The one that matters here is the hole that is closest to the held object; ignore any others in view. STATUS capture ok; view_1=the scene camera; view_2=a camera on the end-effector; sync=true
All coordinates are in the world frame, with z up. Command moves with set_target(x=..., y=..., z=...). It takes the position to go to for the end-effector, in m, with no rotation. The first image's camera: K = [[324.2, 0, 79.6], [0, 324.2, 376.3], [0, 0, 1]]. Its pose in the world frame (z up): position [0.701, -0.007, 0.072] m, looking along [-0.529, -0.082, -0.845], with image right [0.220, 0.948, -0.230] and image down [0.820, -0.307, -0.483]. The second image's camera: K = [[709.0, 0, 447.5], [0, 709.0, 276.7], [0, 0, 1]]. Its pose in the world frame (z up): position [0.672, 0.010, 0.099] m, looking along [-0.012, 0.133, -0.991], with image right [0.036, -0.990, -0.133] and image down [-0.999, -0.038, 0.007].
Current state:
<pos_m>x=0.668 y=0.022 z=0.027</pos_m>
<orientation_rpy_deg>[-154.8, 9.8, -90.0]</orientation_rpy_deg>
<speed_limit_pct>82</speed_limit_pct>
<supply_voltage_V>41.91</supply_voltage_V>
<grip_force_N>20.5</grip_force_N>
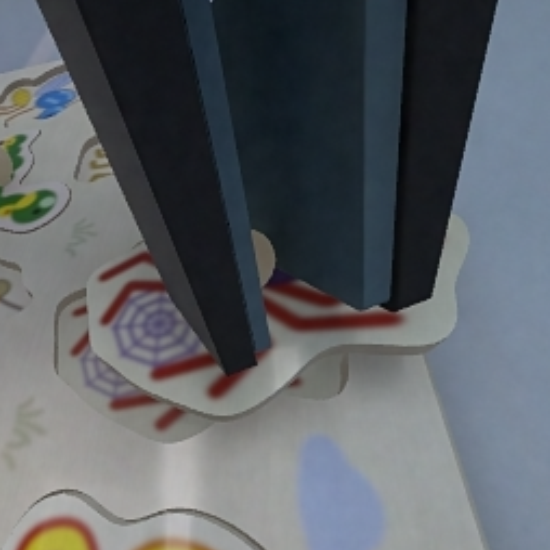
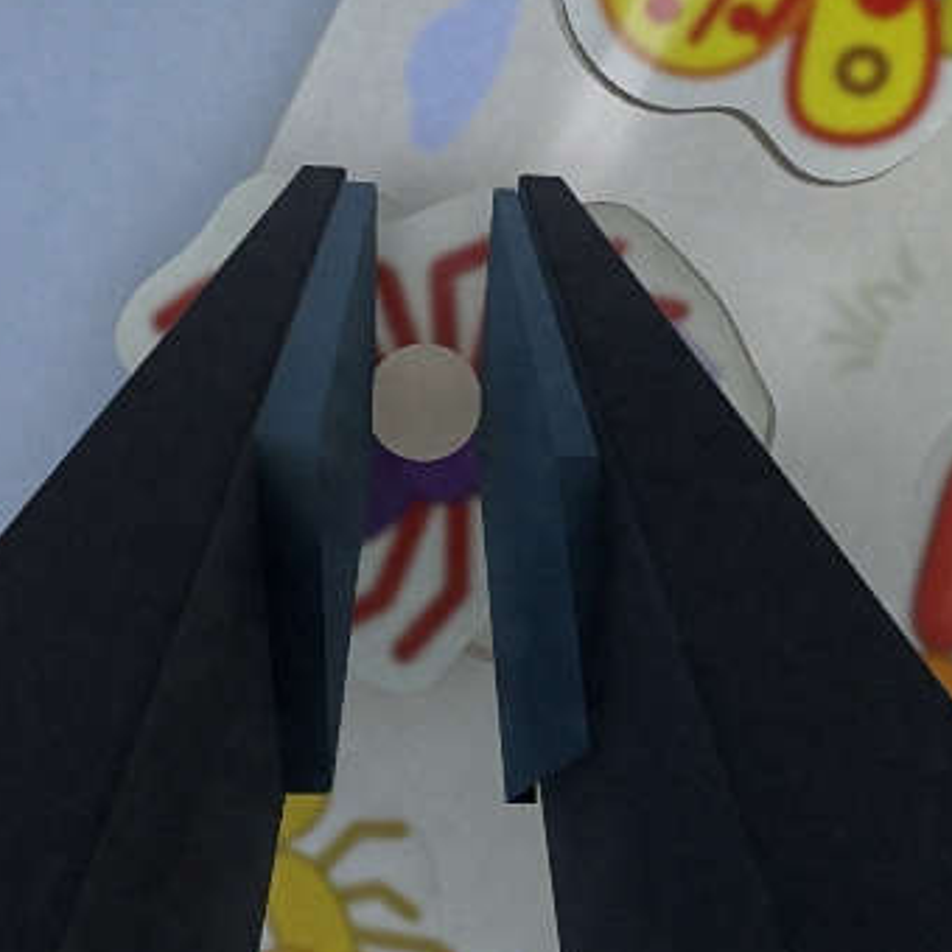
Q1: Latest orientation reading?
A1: [-154.8, 9.8, -90.0]
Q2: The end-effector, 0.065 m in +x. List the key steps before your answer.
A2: Now at x=0.668 y=0.022 z=0.027
Move by x=0.065 y=0.000 z=0.000
x: 0.668 + 0.065 = 0.733
y: 0.022 + 0.000 = 0.022
z: 0.027 + 0.000 = 0.027
So: set_target(x=0.733, y=0.022, z=0.027)
